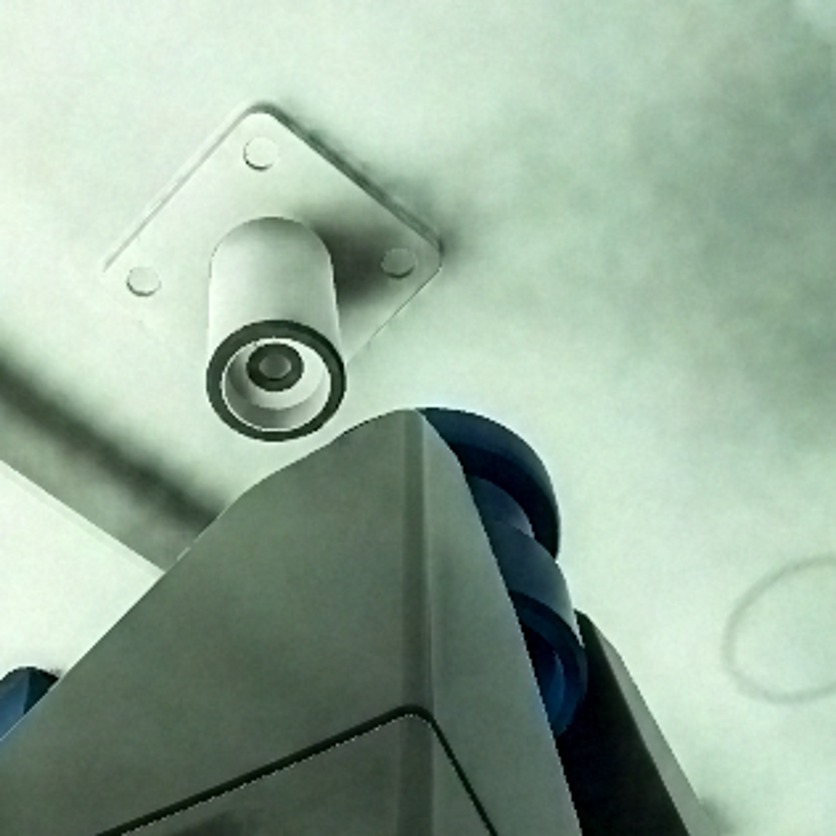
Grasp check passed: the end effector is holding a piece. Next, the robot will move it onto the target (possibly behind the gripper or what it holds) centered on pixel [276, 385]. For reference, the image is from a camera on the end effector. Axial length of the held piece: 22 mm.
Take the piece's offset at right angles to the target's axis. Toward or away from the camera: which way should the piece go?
Toward the camera
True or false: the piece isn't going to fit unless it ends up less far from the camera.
True
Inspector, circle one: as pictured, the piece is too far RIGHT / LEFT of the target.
Right
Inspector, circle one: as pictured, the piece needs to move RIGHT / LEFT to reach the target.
Left
